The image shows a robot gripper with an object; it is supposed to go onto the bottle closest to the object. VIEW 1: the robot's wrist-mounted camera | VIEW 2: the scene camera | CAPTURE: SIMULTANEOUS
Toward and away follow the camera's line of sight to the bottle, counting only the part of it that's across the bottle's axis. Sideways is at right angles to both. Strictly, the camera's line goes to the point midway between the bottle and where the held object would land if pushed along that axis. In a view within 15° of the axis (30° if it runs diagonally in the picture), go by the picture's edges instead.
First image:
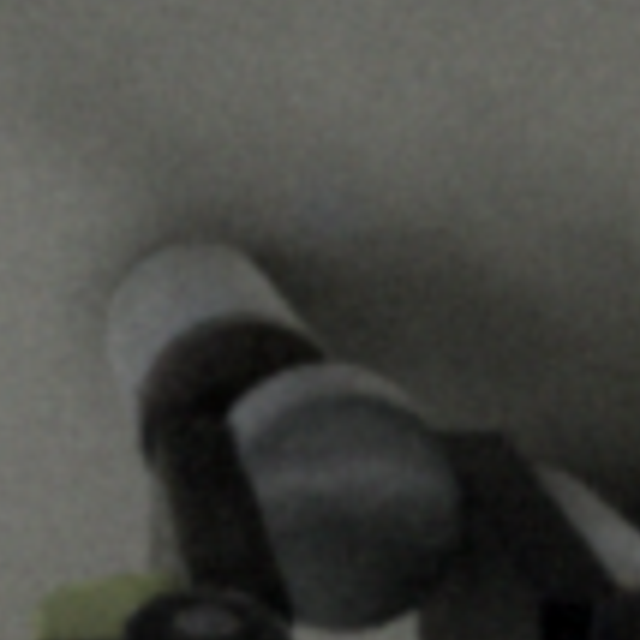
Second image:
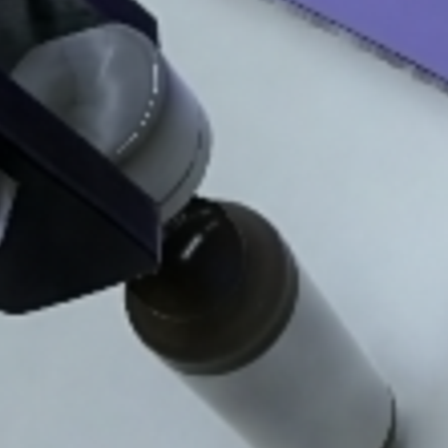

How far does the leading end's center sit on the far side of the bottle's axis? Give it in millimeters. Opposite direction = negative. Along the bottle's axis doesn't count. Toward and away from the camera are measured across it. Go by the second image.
-4
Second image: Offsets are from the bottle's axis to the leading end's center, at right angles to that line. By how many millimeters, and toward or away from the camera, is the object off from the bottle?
4 mm toward the camera.
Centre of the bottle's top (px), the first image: (261, 450)
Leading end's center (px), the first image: (322, 476)
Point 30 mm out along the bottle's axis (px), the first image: (311, 539)
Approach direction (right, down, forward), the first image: [-0.06, -0.17, 0.98]
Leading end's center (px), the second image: (127, 158)
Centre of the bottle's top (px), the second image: (176, 249)
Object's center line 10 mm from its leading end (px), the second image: (90, 115)
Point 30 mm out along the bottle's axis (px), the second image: (74, 136)
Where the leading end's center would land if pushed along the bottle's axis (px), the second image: (210, 254)
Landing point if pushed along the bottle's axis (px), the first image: (277, 407)
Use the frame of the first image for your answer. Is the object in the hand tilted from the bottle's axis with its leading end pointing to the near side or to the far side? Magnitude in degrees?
Far side, 1°
